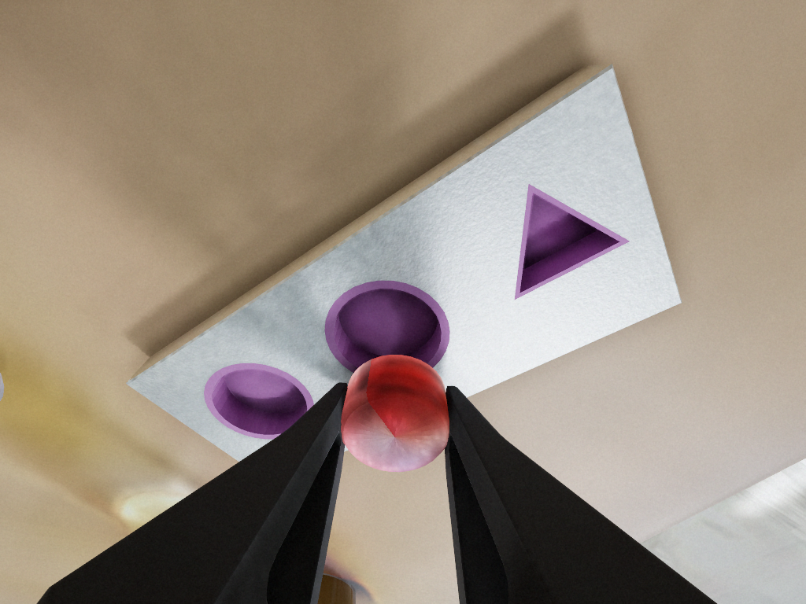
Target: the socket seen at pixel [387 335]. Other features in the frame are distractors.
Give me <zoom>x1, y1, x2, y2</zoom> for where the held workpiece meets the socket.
<zoom>260, 250, 540, 530</zoom>
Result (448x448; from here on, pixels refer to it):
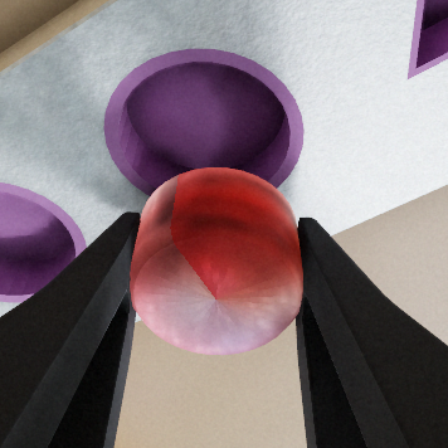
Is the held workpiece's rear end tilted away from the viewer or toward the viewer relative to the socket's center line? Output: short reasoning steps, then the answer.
If it were straight, the held workpiece would be seen about 46° from end-on
It's seen about 42° from end-on
Its rear end leans 46 - 42 = 4° toward the viewer, so its leading end points away from the viewer
Final answer: toward
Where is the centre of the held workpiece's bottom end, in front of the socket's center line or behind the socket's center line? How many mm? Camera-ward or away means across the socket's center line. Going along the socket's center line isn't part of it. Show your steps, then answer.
Leading end at [218, 232], socket at [204, 137]
Gap along the axis ≈ 4.8 mm
Pushed straight in, it lands at [219, 215]
Its miss has a component of 77.8 px away from the viewer
Scale that way ≈ 3.8 px/mm
Offset = 77.8 / 3.8 = 20.5 mm
Final answer: 20.5 mm behind
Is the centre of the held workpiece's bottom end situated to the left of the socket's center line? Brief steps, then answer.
Leading end at [218, 232], socket at [204, 137]
Gap along the axis ≈ 4.8 mm
Pushed straight in, it lands at [219, 215]
Its miss has a component of 17.6 px to the right
Scale that way ≈ 4.97 px/mm
Offset = 17.6 / 4.97 = 3.5 mm
Final answer: no
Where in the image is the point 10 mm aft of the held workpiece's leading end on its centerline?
[217, 269]
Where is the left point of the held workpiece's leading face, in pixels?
[138, 229]
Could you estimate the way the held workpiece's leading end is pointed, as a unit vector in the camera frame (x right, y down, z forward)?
[0.00, -0.46, 0.89]
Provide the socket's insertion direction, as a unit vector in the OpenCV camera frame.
[0.00, -0.52, 0.85]
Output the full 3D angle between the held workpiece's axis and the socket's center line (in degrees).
4
